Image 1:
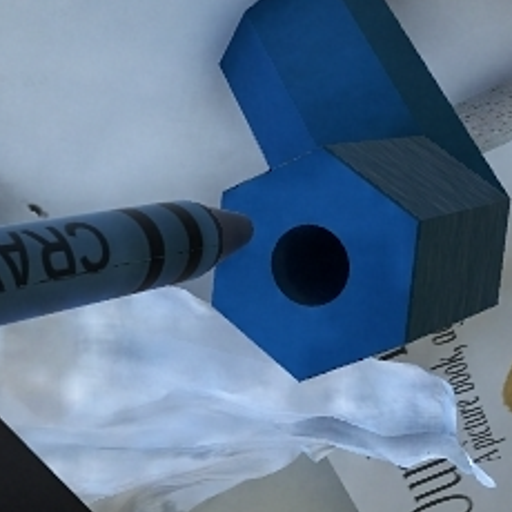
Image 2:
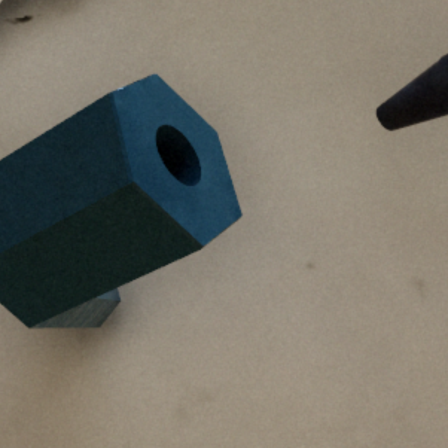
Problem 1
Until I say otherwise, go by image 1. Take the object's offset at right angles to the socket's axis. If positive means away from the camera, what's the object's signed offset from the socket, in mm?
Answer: -6.3 mm

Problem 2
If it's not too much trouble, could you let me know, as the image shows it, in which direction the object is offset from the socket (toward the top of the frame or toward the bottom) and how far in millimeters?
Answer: Toward the top of the frame, 5.7 mm
